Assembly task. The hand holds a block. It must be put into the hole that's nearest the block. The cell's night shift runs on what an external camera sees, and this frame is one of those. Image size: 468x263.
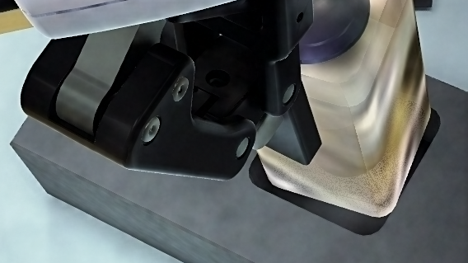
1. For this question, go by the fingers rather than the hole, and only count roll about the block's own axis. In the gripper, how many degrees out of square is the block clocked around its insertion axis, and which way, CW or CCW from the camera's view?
11° CCW
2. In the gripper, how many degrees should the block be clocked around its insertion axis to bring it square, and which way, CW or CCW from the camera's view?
11° CW
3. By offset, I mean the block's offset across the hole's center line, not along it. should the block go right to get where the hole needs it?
no
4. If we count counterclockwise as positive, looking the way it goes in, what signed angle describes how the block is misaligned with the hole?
8°
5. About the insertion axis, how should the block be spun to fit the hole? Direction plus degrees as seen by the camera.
CW 8°
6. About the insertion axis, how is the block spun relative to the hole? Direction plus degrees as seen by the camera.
CCW 8°
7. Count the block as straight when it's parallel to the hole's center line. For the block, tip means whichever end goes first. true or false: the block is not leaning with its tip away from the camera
false
